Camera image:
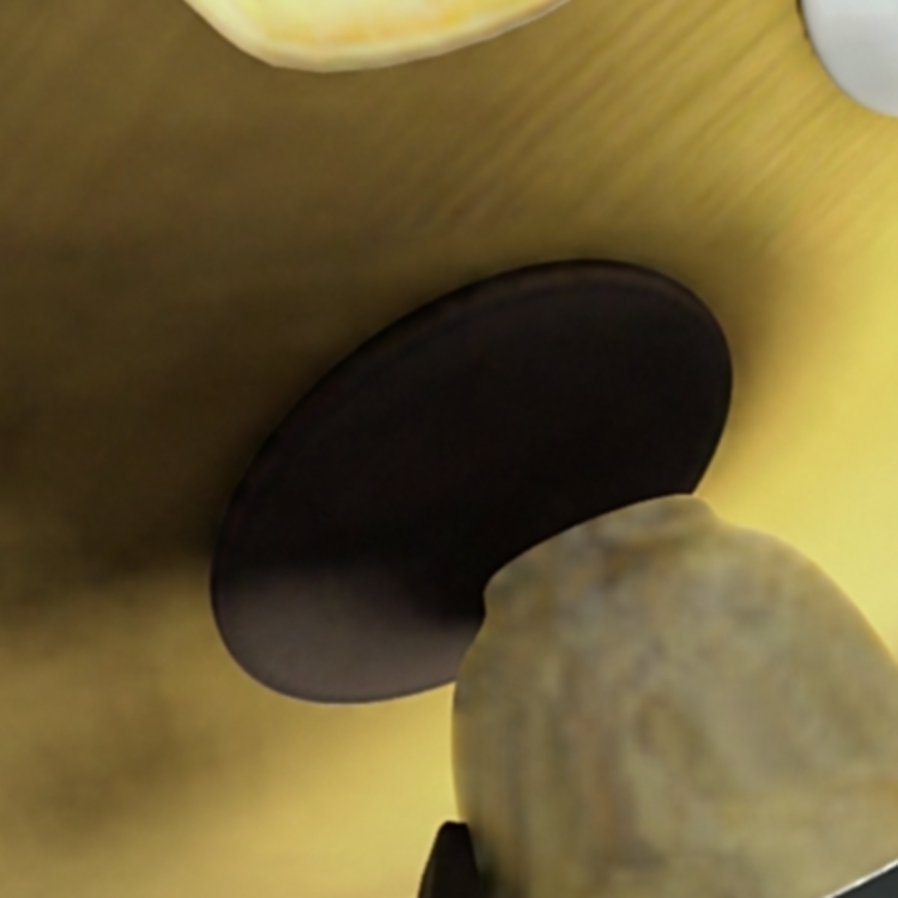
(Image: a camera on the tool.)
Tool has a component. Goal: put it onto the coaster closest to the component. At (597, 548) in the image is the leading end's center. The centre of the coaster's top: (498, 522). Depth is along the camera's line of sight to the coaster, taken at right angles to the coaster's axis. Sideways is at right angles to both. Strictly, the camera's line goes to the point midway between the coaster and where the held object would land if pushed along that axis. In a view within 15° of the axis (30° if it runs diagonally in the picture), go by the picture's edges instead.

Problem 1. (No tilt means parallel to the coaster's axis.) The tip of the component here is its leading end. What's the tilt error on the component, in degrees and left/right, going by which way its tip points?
14° right

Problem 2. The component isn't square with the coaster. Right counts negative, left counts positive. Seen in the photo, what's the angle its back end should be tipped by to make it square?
-14°

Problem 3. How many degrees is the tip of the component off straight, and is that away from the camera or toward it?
15°, toward the camera

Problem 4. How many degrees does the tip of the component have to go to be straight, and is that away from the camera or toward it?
15°, away from the camera

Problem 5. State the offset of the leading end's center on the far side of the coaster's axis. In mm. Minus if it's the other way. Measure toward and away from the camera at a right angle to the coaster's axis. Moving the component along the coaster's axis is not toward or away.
-9.1

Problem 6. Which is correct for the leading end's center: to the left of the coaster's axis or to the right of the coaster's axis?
Right

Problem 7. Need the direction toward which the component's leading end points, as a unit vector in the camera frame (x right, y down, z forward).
[-0.36, -0.92, 0.17]

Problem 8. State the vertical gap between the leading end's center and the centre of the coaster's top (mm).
19.7

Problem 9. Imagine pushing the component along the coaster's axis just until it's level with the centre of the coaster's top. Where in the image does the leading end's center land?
(530, 461)
